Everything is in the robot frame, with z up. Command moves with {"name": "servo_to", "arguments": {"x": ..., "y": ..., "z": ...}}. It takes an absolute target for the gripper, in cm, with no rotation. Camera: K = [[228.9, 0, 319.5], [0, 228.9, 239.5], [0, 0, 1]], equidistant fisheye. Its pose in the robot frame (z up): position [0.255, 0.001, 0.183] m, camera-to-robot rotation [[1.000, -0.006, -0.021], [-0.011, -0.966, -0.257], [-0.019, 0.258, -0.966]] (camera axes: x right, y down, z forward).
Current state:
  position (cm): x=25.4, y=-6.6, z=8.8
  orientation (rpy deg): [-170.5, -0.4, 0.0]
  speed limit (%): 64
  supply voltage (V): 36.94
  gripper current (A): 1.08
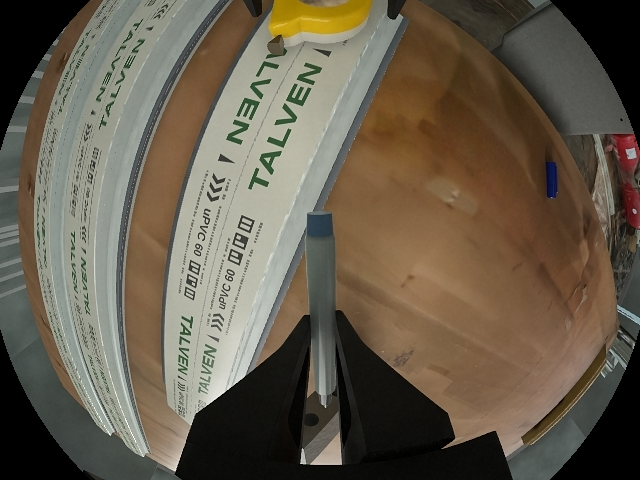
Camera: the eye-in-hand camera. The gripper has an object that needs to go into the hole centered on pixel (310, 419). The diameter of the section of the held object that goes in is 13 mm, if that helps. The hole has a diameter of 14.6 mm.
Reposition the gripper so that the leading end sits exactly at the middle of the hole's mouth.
{"name": "servo_to", "arguments": {"x": 24.1, "y": -11.0, "z": 7.4}}
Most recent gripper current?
1.08 A
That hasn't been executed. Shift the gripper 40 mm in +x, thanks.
{"name": "servo_to", "arguments": {"x": 29.4, "y": -6.6, "z": 8.8}}
